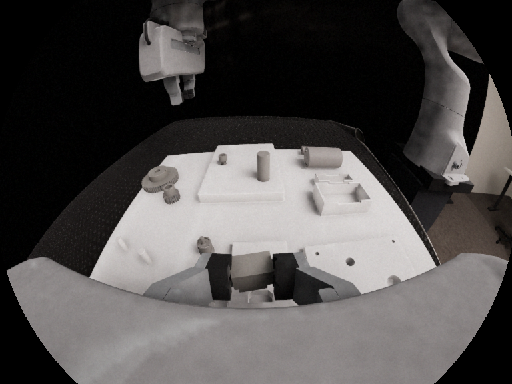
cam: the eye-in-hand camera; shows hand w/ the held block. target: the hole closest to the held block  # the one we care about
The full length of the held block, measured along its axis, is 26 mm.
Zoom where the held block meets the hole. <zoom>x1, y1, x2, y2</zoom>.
<zoom>210, 240, 310, 340</zoom>
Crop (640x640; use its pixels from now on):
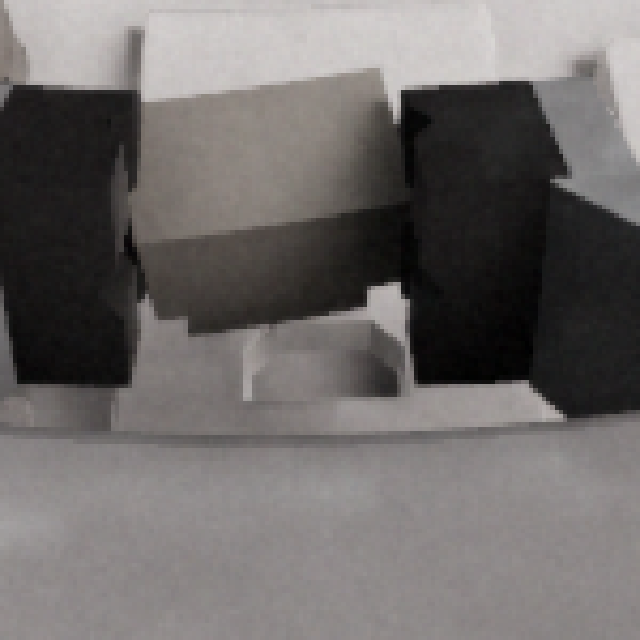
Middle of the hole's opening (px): (324, 360)
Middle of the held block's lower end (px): (270, 284)
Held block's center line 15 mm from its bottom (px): (266, 216)
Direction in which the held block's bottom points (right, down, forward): [0.01, 0.79, 0.61]
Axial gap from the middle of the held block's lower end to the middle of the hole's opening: 31.1 mm
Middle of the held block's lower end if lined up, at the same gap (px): (322, 254)
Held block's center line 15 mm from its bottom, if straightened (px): (263, 215)
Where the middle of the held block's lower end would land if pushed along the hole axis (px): (282, 384)

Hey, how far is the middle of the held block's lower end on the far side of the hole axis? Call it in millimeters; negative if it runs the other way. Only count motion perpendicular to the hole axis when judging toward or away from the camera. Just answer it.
-2.9

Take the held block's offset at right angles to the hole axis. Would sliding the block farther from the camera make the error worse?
No
